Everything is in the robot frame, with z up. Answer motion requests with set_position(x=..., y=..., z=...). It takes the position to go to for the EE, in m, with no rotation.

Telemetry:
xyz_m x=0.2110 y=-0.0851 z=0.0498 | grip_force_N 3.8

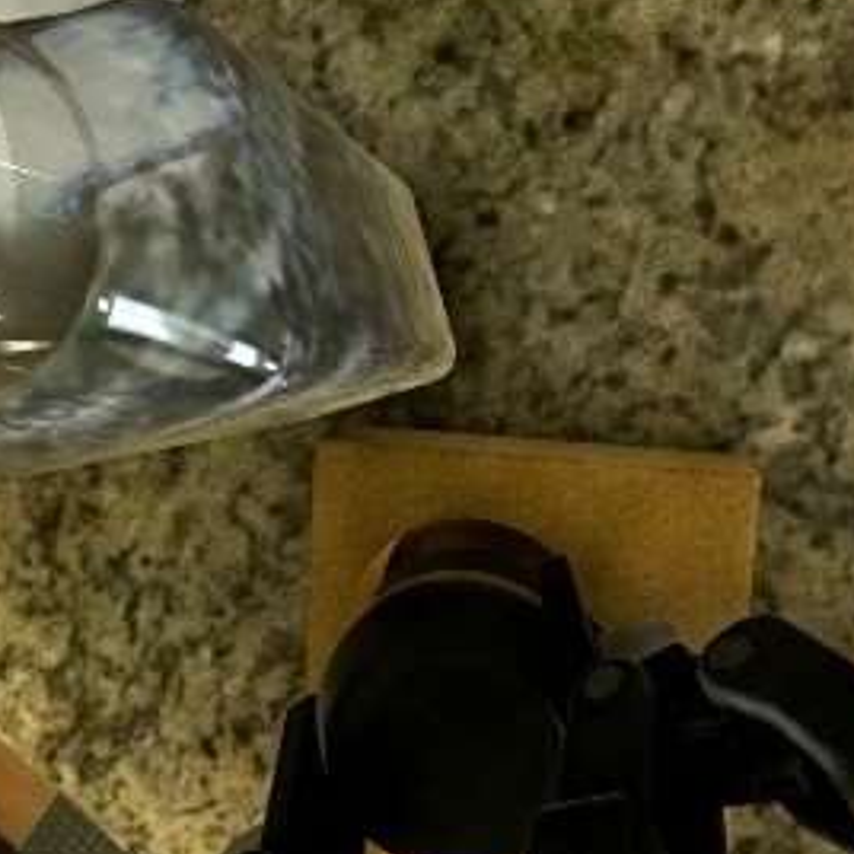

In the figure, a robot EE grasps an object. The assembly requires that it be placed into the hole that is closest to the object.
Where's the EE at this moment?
x=0.2110 y=-0.0851 z=0.0498
